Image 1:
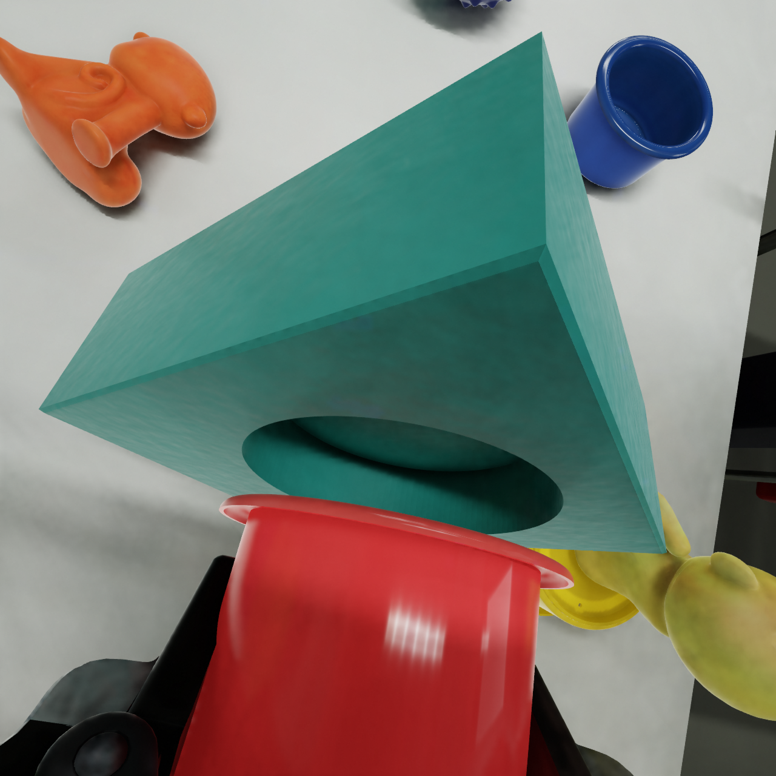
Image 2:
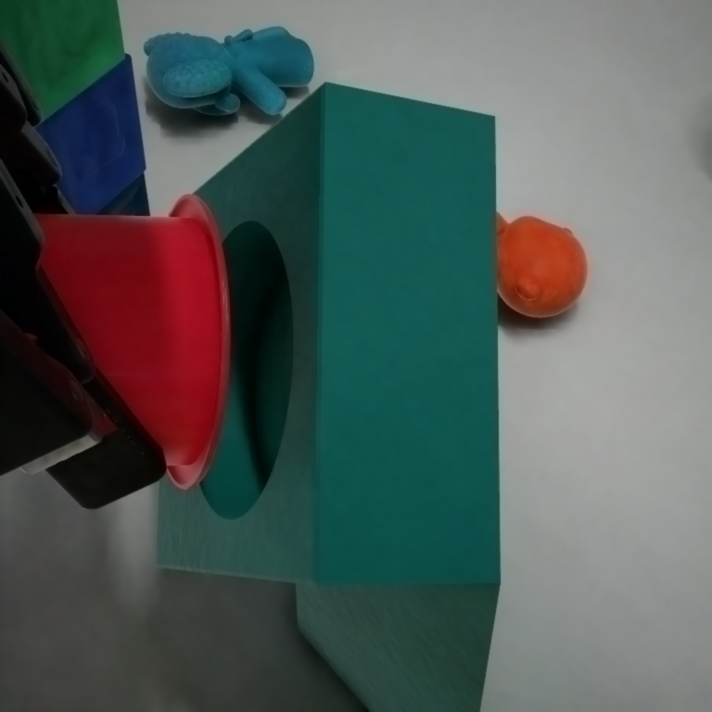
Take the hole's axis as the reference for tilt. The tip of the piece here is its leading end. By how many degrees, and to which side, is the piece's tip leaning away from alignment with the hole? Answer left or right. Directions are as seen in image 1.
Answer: 2 degrees, right
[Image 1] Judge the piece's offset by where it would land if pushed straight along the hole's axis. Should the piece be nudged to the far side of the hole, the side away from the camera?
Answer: Yes
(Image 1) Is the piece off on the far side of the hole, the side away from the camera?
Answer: No
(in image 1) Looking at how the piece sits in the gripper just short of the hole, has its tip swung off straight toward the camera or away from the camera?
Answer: Its tip has swung 5° toward the camera.
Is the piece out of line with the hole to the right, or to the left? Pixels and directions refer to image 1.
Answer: right
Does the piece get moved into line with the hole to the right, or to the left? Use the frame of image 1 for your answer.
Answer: left
